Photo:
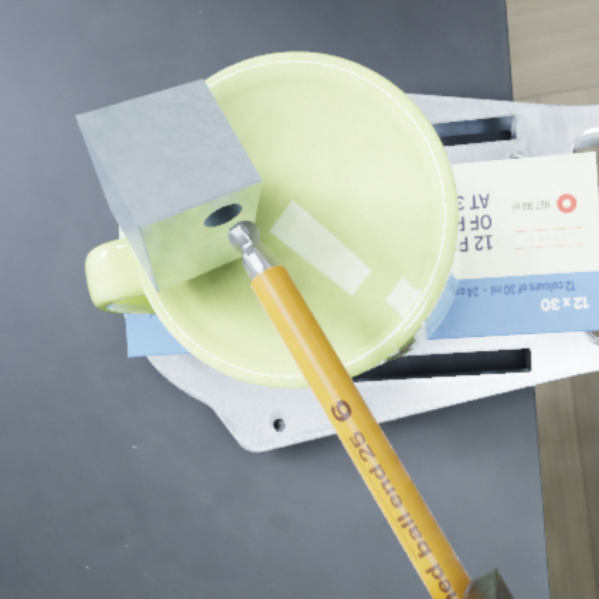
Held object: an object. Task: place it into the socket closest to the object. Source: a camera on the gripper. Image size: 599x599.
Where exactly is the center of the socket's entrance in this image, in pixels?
(223, 215)

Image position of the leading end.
(239, 227)

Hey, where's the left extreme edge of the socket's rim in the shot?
(204, 225)

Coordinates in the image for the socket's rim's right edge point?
(241, 206)

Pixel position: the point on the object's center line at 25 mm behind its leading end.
(301, 333)

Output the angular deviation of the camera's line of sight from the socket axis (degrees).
69

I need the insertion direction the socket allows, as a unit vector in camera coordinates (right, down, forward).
[-0.51, -0.86, 0.05]

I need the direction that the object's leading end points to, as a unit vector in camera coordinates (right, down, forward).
[-0.52, -0.85, 0.13]

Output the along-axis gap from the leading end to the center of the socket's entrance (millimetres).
3.4

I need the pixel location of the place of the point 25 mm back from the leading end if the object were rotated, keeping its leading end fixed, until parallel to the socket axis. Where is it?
(301, 335)

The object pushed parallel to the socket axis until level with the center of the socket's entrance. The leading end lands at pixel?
(230, 212)

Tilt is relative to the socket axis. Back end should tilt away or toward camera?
away

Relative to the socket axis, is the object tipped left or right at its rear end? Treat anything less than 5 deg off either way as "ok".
ok

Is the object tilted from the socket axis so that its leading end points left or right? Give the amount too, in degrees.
0 deg

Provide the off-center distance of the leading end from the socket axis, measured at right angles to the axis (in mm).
1.6
